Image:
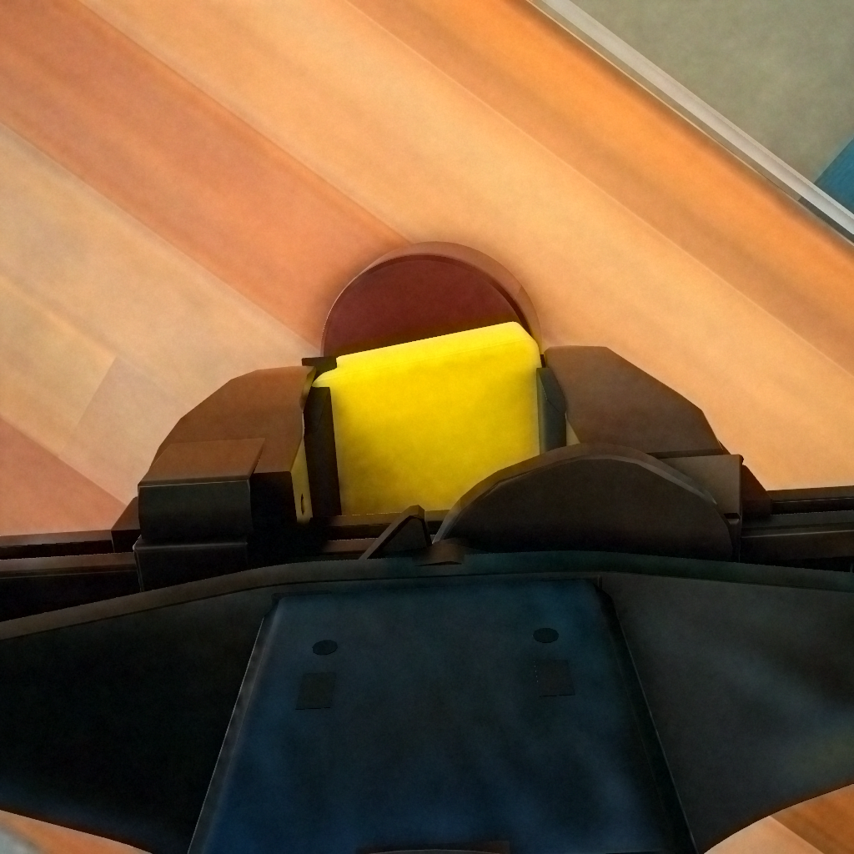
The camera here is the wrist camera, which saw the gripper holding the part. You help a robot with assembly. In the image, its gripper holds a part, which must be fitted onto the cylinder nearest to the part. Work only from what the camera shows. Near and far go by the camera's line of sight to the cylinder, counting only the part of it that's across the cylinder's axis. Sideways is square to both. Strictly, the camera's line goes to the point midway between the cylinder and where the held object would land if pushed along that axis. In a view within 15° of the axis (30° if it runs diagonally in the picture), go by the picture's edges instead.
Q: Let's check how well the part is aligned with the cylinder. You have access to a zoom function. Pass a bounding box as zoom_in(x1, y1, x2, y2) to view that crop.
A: zoom_in(190, 120, 670, 600)
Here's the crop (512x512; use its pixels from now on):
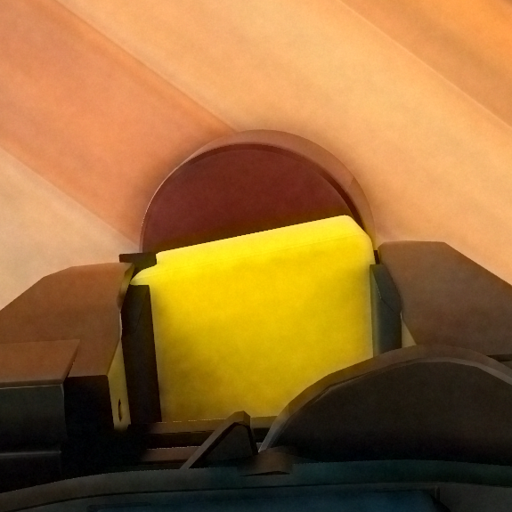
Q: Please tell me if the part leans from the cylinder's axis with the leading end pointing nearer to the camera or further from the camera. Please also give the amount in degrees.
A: further, 13 degrees
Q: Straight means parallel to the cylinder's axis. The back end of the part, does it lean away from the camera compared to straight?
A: No
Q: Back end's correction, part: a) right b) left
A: b
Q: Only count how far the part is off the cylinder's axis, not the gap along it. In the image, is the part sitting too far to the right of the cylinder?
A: Yes
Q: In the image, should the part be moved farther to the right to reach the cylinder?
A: No
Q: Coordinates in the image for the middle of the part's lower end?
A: [271, 328]
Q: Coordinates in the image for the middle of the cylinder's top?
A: [251, 262]
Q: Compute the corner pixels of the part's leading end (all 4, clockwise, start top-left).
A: [151, 253], [352, 212], [387, 403], [193, 440]
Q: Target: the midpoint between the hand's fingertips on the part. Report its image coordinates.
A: [267, 332]
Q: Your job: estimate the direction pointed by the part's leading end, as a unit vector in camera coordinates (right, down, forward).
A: [0.02, -0.18, 0.98]
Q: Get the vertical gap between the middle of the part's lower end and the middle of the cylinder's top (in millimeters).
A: 33 mm
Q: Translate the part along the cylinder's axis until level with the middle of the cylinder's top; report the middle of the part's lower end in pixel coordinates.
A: [300, 265]
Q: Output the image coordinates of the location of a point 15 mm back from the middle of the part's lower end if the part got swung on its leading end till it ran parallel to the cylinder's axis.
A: [253, 366]
